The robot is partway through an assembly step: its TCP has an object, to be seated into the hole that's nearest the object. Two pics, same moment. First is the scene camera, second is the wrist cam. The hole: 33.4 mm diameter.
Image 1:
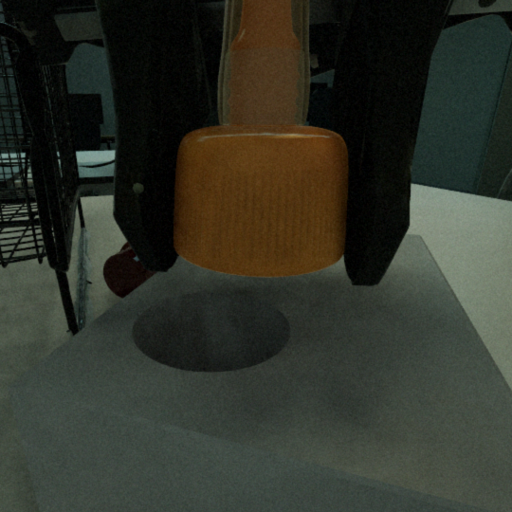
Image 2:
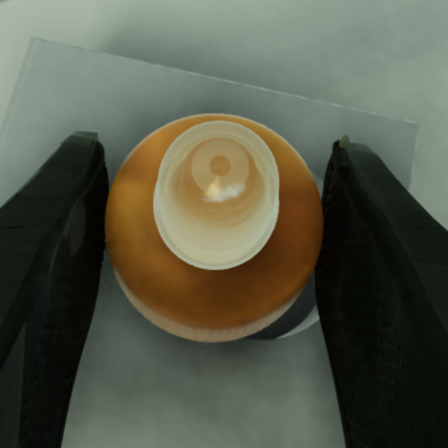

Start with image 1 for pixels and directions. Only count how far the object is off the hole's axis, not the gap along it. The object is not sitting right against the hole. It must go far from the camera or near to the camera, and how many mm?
Near to the camera, by 0.6 mm.
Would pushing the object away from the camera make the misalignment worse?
Yes
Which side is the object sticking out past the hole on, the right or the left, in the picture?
right
